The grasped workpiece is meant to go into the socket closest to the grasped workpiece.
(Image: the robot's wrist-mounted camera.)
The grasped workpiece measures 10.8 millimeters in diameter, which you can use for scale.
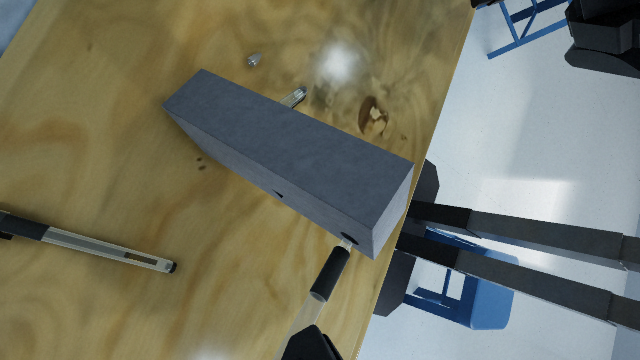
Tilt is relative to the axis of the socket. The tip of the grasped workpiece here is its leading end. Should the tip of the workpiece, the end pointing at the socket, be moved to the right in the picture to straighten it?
Yes
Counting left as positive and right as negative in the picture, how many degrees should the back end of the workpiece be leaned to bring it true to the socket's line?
5°
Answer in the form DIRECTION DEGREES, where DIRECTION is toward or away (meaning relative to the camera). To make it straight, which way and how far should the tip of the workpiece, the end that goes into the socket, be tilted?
toward 18
